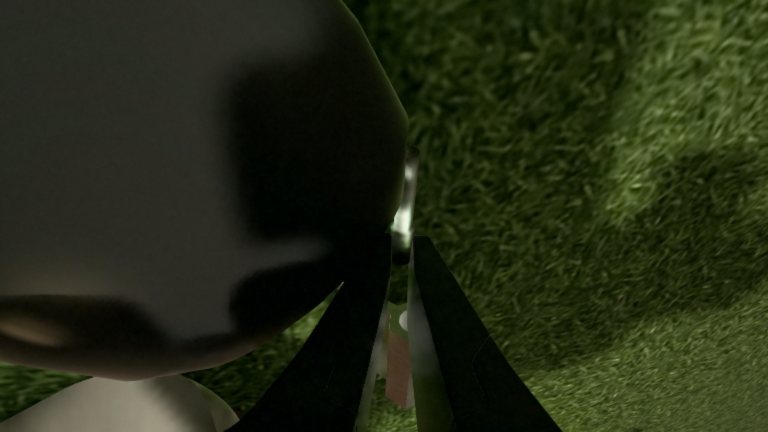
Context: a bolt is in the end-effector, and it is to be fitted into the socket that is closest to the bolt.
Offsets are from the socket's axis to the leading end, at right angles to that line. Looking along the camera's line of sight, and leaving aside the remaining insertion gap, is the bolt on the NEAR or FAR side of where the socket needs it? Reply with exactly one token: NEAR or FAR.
NEAR
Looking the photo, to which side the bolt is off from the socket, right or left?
Left
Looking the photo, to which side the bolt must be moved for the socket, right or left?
Right
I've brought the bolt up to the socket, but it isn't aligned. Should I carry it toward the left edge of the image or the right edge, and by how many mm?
The right edge, 5 mm
